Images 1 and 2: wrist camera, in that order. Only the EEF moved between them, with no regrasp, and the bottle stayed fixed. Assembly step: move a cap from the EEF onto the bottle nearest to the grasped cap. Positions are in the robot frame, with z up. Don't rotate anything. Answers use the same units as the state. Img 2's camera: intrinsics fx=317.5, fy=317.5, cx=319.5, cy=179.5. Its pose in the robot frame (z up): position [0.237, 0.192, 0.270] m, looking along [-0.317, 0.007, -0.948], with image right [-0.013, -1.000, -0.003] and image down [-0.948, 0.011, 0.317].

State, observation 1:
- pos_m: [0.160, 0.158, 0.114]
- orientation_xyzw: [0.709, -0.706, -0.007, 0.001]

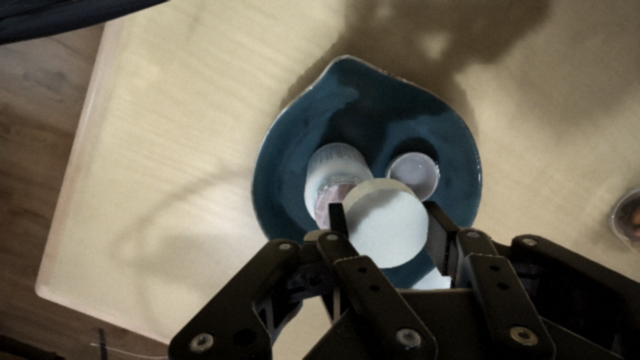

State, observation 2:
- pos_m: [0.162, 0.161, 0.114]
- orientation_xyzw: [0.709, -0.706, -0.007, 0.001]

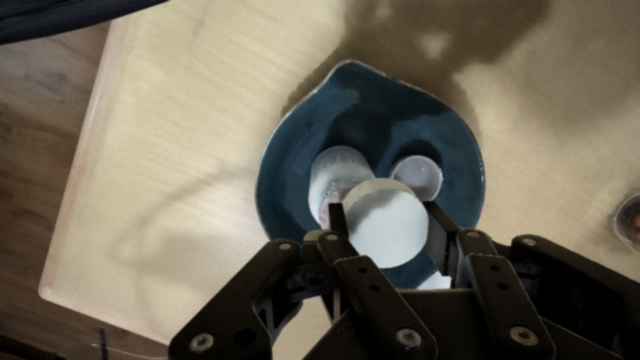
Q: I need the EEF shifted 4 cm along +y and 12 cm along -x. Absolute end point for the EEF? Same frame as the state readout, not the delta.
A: [0.042, 0.201, 0.114]

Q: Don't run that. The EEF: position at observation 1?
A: [0.160, 0.158, 0.114]
